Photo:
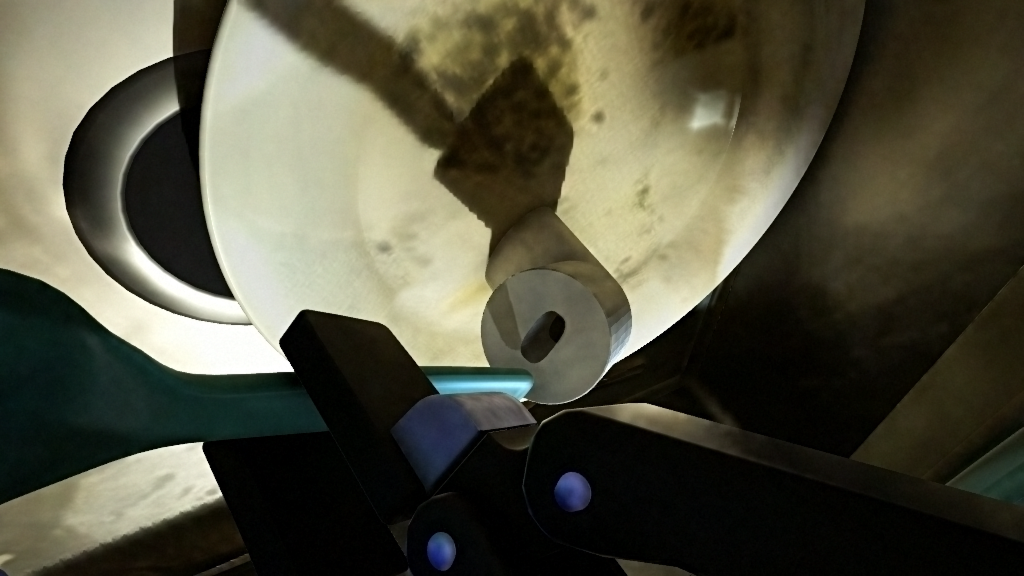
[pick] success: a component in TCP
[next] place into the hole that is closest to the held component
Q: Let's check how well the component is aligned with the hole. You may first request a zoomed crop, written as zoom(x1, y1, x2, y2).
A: zoom(350, 210, 650, 510)
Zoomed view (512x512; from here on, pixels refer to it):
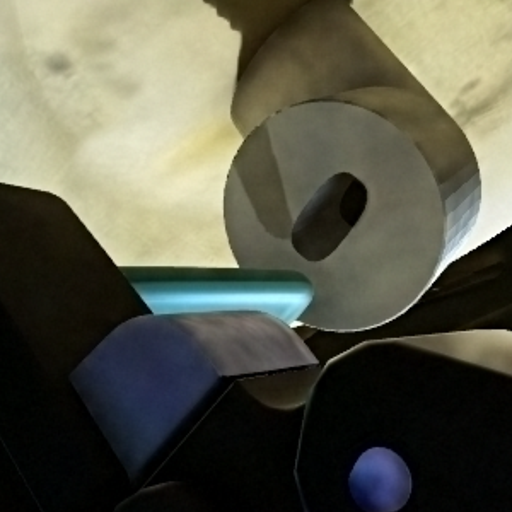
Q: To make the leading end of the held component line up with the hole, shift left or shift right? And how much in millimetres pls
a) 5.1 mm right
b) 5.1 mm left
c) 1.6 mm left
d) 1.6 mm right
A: a
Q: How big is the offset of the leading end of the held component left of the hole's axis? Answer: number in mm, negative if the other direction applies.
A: +5.1
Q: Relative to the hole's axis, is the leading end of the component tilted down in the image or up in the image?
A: Down
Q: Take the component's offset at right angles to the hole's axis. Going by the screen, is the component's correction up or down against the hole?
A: The correction is up on the screen.
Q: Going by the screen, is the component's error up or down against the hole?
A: The error is down on the screen.
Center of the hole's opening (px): (328, 217)
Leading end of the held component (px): (299, 302)
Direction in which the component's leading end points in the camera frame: [0.44, 0.14, 0.89]
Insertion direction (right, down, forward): [0.39, -0.12, 0.91]
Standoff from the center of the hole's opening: 2.3 mm
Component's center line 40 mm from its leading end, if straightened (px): (205, 377)
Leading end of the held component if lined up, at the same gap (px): (324, 219)
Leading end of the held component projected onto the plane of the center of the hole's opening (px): (303, 299)
